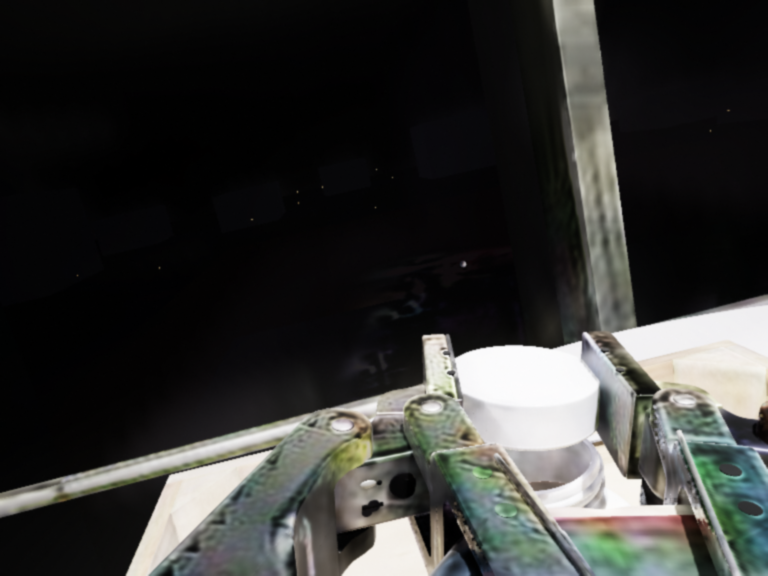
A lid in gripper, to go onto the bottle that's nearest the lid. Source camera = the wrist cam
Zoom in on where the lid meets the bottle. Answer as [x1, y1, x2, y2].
[360, 296, 640, 576]
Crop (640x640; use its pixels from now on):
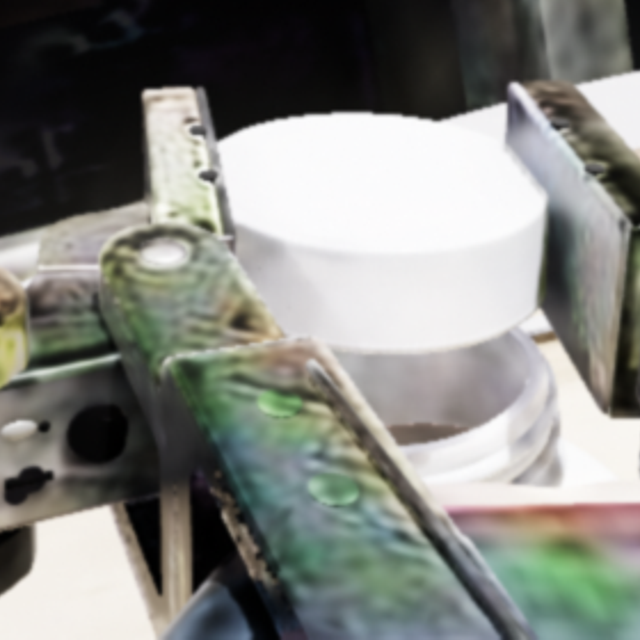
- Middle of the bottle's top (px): (393, 368)
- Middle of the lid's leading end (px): (365, 266)
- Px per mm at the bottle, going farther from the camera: 4.5
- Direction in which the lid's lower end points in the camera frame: [0.04, 0.97, 0.26]
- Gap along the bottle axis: 15.4 mm
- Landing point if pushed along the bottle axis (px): (384, 383)
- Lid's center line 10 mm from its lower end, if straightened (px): (353, 187)
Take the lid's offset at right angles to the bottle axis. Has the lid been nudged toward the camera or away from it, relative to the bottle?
Toward it
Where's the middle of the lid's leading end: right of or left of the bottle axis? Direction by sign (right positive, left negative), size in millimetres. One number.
-1.3
